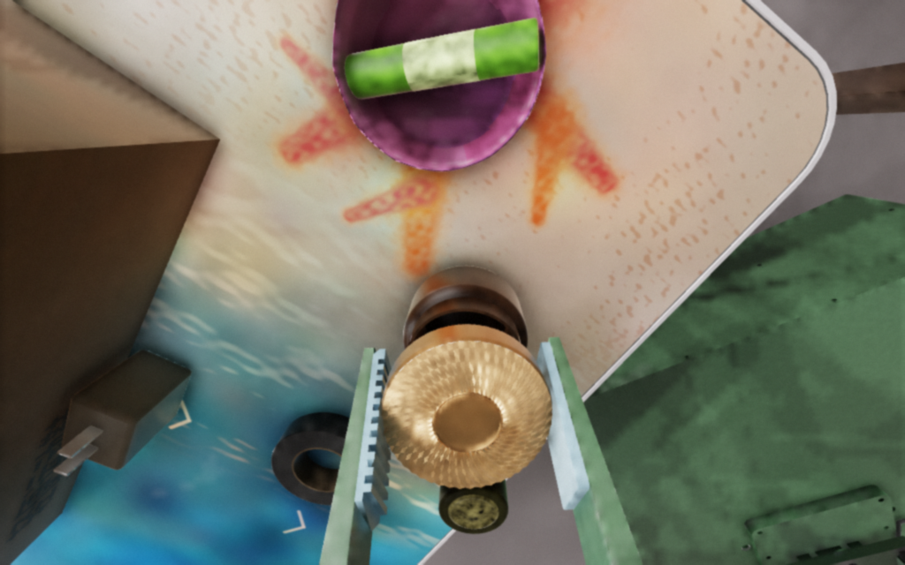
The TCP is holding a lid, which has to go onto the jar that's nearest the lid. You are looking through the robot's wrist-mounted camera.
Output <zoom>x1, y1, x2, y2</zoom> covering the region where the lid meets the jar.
<zoom>360, 280, 580, 500</zoom>
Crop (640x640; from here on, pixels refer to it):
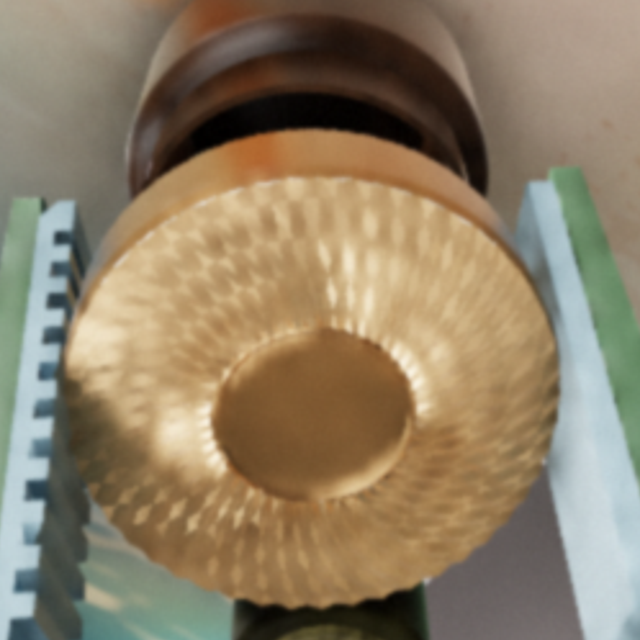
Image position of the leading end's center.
[306, 343]
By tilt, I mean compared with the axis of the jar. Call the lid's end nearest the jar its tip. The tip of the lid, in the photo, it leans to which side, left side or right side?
left
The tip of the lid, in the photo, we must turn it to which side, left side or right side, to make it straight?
right
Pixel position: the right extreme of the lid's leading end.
[536, 340]
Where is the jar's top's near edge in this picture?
[306, 82]
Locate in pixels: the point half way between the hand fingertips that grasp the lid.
[299, 244]
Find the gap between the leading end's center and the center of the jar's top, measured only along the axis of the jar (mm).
22
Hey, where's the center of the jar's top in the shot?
[305, 234]
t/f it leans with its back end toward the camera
true
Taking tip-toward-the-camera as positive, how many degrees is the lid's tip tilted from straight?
-7 degrees
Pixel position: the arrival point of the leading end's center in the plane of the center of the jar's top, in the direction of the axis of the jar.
[307, 233]
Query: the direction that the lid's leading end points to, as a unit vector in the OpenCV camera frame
[-0.02, -0.27, 0.96]
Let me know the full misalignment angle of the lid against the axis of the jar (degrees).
8
